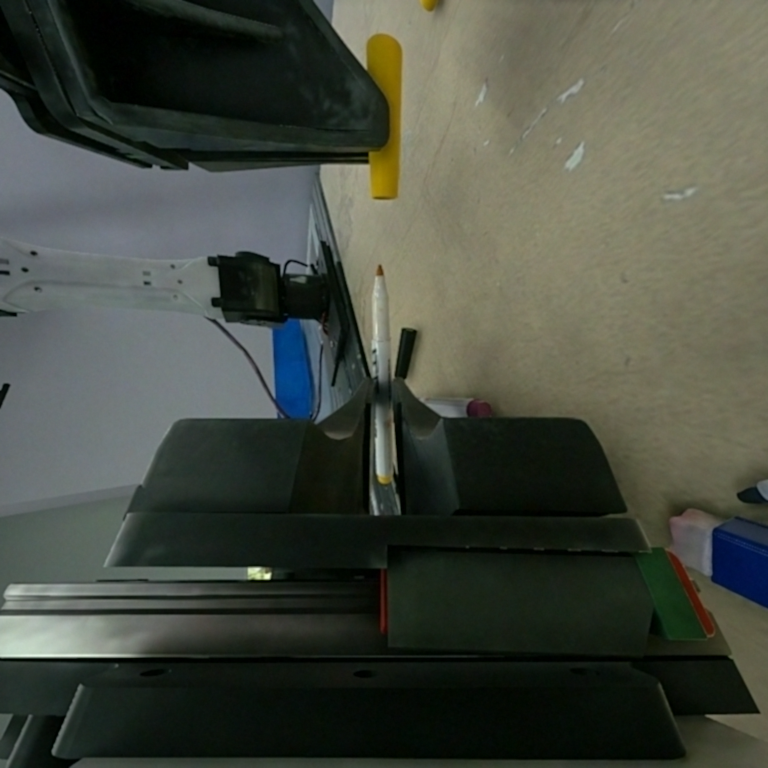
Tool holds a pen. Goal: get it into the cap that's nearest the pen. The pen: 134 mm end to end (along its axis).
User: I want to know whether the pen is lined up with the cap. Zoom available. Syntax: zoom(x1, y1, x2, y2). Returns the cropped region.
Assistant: zoom(260, 180, 470, 390)
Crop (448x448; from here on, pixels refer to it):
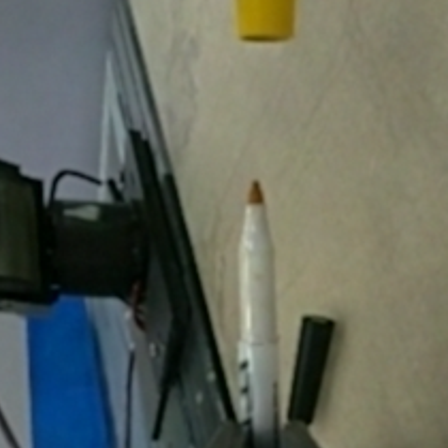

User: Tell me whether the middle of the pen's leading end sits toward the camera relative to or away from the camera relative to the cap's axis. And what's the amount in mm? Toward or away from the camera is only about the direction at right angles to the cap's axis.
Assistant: Hard to tell from this view: probably between 6.0 mm toward and 7.0 mm away. I'd look again from closer, or from another side.

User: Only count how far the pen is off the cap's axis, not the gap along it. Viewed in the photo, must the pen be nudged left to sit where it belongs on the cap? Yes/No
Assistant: No

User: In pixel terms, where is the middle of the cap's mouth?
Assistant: (265, 38)

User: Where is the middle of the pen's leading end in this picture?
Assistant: (255, 179)

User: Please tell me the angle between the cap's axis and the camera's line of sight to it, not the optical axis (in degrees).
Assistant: 83.8°

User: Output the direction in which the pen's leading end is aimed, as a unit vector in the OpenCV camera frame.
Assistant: [-0.02, -0.87, -0.50]

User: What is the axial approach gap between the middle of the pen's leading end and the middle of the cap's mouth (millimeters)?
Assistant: 23.9 mm

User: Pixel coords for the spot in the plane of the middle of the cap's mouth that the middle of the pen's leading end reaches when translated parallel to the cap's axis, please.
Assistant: (253, 39)
